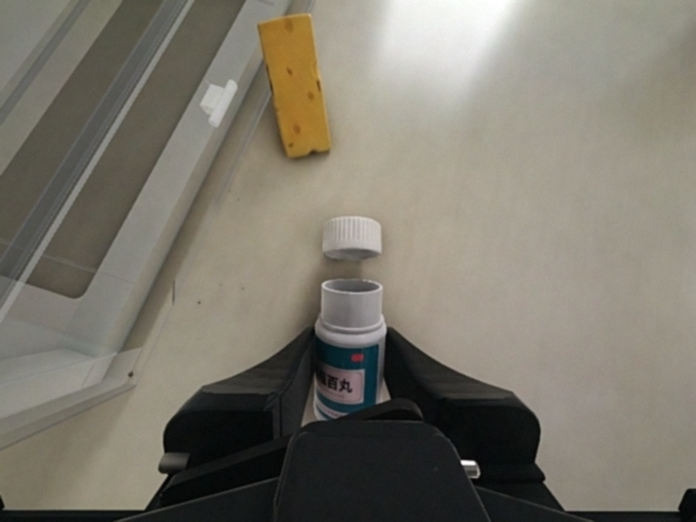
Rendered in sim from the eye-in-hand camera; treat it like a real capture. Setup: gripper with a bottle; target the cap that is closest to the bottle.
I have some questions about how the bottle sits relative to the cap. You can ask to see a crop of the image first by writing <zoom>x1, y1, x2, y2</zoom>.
<zoom>170, 102, 590, 522</zoom>
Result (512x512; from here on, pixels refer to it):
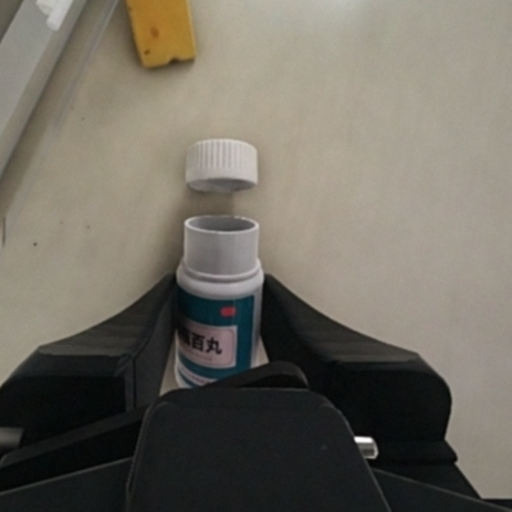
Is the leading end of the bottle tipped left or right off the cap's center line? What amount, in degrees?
Right, 1°
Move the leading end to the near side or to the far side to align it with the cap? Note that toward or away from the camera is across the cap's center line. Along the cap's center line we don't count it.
Far side
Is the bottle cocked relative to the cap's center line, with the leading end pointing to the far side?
No
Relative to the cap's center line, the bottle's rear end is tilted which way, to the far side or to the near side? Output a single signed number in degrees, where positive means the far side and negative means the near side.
16
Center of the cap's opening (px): (221, 185)
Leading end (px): (221, 223)
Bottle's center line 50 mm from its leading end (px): (217, 334)
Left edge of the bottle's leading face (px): (185, 221)
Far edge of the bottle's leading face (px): (221, 215)
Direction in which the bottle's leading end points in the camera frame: [0.03, -0.99, -0.12]
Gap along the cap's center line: 19.6 mm
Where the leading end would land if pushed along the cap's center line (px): (222, 177)
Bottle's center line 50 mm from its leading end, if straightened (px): (219, 354)
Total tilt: 17°
